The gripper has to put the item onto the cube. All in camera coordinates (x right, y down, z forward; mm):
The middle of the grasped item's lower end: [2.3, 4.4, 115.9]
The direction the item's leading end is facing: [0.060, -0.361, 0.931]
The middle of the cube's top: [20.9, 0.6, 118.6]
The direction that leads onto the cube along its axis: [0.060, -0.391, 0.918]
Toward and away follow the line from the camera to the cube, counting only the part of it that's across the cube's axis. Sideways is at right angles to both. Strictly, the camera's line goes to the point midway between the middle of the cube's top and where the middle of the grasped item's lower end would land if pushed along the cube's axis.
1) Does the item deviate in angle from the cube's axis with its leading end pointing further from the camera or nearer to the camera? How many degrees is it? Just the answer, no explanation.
2° further

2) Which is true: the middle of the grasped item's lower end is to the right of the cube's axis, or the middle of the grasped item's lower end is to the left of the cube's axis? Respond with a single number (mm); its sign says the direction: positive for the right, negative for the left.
-18

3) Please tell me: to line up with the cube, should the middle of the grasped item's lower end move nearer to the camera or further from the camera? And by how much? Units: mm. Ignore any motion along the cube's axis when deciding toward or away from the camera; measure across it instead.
0 mm

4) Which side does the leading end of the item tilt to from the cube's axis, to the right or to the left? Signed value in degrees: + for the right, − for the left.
0
